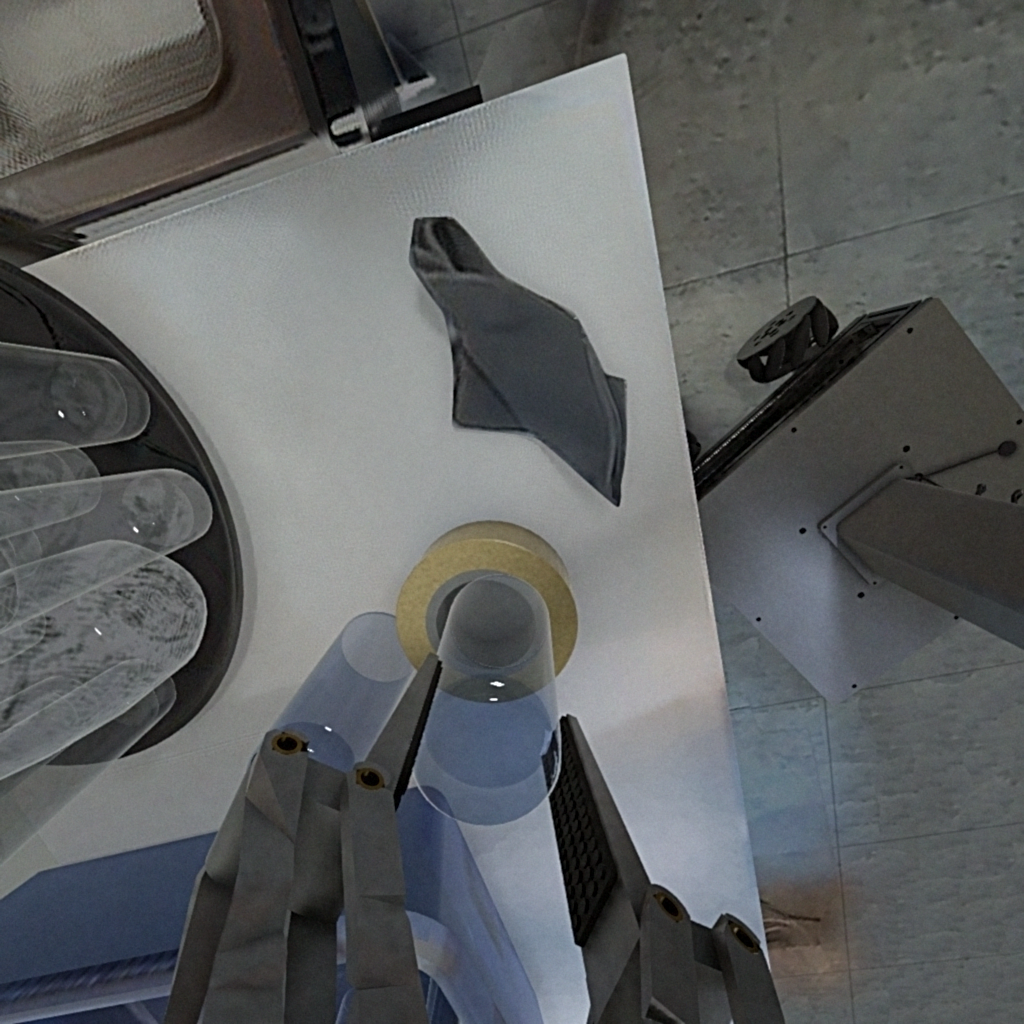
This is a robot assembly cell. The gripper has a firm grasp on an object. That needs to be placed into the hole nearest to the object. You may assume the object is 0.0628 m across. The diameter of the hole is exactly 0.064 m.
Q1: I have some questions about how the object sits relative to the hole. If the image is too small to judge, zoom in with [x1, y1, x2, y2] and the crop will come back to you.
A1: [260, 470, 700, 910]
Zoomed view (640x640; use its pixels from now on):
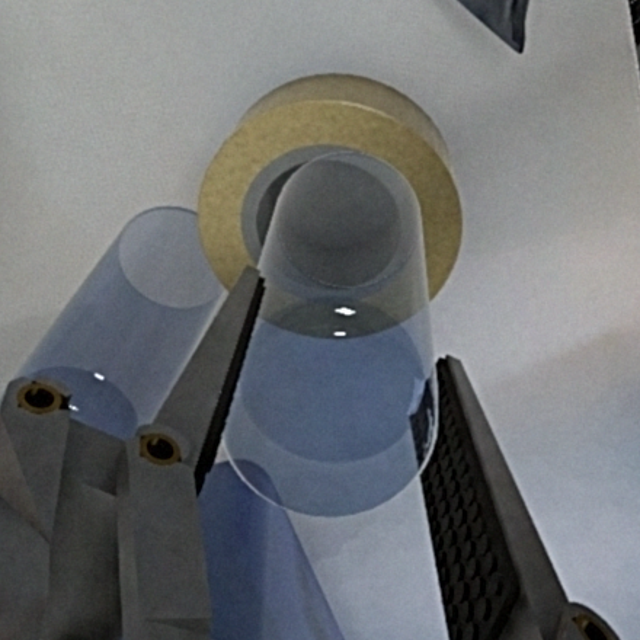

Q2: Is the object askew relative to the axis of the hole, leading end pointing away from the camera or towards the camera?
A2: Away

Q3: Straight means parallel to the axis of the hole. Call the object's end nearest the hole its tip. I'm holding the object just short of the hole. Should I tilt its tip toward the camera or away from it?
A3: Toward the camera.

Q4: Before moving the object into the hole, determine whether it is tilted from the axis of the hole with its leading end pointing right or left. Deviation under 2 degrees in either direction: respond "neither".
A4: neither

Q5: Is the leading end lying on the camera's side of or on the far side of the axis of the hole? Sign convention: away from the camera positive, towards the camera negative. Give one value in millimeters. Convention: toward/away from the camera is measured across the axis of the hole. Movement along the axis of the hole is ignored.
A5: -7

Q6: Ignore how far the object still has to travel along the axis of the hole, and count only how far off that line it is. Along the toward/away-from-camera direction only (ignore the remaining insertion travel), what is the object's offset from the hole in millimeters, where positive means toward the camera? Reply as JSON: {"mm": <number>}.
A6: {"mm": 7}

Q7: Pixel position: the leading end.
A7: [348, 220]

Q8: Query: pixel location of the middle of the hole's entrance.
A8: [328, 226]

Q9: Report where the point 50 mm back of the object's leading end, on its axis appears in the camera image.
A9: [342, 278]

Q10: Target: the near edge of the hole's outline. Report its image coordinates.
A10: [340, 160]

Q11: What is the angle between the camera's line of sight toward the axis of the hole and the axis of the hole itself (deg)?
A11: 31 degrees

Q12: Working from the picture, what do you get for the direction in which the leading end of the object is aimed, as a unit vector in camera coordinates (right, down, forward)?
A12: [0.01, -0.15, 0.99]

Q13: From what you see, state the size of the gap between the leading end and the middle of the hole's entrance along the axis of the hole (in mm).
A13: 4 mm

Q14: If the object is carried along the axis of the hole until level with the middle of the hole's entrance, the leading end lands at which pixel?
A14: [348, 216]
